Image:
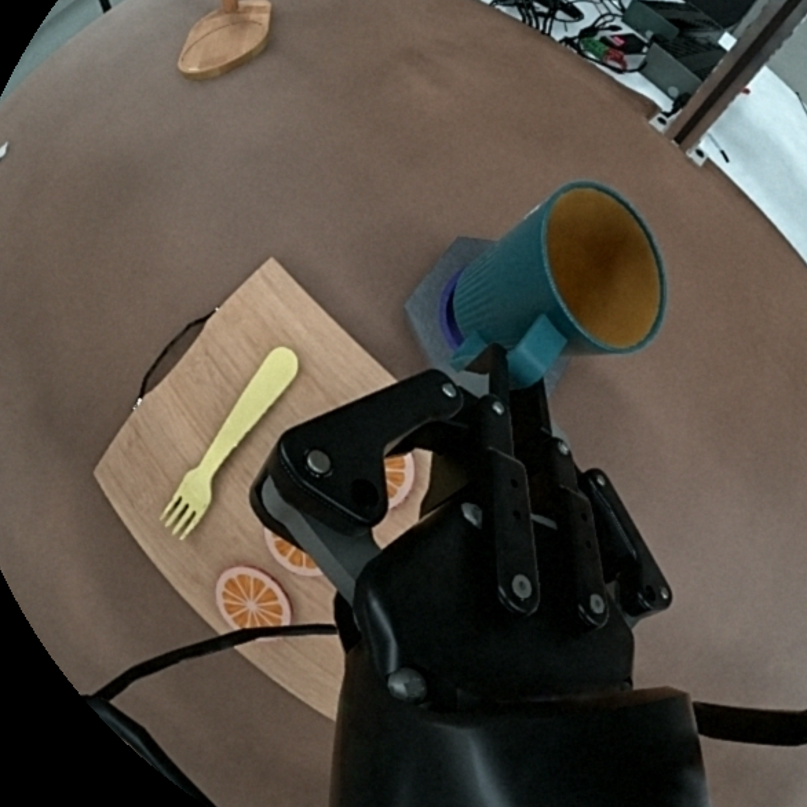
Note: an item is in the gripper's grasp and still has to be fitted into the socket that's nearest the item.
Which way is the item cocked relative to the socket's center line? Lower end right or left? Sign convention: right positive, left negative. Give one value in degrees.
-18
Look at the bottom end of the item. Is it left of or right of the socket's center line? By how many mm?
Left, 2.8 mm
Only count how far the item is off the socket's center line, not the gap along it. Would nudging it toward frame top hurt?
No
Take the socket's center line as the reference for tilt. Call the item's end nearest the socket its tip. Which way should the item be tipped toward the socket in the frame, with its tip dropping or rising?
dropping
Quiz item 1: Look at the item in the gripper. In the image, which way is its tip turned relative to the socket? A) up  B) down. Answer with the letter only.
A
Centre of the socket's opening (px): (501, 313)
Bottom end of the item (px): (501, 308)
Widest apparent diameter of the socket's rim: 110 px
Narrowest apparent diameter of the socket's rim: 100 px
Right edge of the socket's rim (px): (553, 318)
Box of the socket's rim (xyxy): [445, 264, 553, 367]
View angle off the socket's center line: 24 degrees
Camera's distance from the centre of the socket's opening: 26.2 cm
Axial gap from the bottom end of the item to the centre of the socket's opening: 13.9 mm
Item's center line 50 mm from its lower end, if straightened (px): (522, 274)
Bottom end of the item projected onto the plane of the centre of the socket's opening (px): (496, 315)
